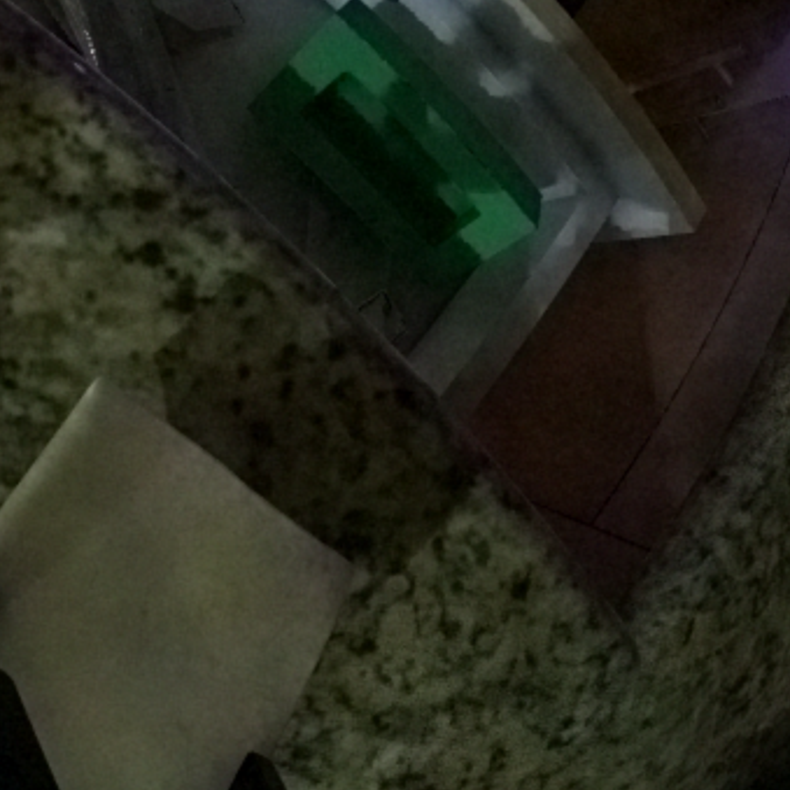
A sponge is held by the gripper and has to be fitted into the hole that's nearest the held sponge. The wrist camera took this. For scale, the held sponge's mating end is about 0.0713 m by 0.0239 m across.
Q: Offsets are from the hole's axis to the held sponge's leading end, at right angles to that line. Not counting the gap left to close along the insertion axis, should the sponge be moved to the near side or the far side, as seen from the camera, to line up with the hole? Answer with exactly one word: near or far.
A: far

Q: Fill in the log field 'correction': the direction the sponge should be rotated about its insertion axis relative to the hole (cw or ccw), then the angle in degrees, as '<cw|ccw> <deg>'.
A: cw 8

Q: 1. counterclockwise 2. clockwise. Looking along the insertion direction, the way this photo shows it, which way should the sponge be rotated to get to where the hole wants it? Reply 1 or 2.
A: 2

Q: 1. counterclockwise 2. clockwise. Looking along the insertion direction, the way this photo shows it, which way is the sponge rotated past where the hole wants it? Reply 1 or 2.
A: 1
